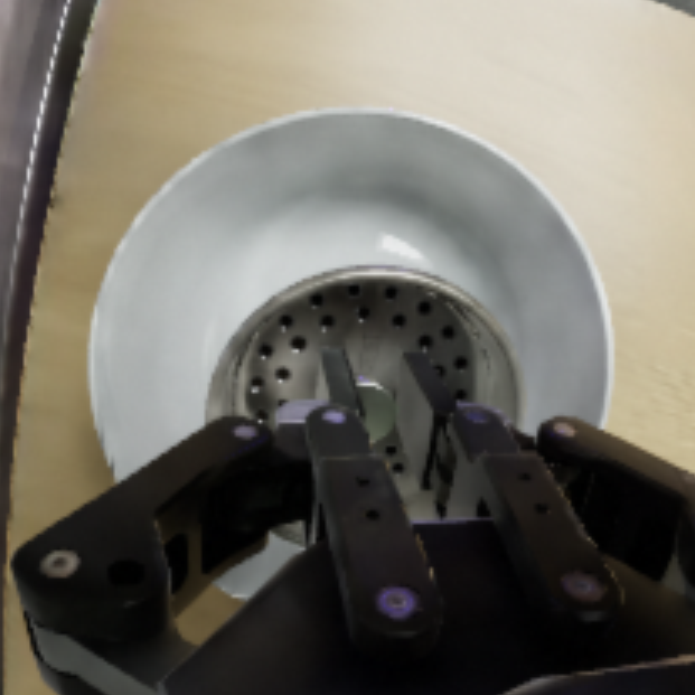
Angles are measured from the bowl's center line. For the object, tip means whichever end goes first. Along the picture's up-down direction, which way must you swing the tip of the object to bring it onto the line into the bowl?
Downward

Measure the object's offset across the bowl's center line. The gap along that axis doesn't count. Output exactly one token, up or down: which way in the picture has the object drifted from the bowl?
up

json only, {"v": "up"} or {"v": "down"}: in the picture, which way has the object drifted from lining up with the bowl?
{"v": "up"}
